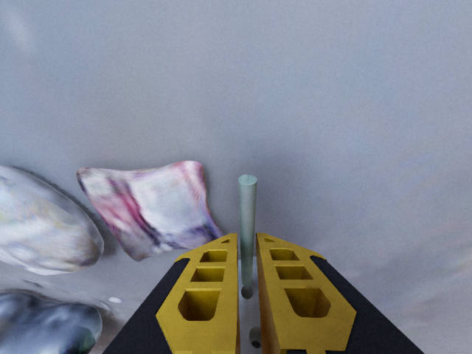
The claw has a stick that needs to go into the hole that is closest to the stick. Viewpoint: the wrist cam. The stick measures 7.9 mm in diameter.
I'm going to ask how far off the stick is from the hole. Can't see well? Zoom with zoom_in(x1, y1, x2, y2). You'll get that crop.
zoom_in(200, 210, 300, 310)
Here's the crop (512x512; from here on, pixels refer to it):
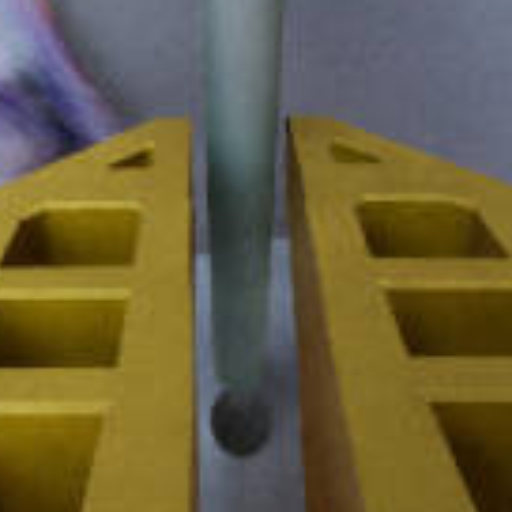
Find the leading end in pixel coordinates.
(238, 363)
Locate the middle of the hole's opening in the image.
(241, 420)
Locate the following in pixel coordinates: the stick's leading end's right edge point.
(265, 363)
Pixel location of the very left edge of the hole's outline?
(209, 420)
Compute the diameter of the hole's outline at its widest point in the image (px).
74 px
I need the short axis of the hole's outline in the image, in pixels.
62 px
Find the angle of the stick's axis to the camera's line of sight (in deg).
21 degrees
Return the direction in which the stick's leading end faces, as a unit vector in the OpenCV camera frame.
[0.04, 0.83, 0.56]
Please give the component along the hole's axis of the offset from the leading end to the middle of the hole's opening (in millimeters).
8.9 mm
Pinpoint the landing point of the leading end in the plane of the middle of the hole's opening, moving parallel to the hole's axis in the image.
(239, 392)
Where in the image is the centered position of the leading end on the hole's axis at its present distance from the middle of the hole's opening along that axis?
(240, 391)
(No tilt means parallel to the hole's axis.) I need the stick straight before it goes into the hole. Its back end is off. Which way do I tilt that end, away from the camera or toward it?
Away from the camera.
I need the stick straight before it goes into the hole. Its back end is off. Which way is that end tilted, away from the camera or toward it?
Toward the camera.
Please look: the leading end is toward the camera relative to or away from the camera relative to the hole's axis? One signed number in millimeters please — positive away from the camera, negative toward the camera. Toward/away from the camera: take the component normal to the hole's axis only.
+3.7
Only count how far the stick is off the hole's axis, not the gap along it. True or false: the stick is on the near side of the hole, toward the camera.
False
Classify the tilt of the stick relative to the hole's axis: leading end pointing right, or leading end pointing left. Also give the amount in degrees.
Left, 1 degree
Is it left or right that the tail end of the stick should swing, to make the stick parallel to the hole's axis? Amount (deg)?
Left, 1 degree
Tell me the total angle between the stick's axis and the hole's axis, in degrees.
4 degrees
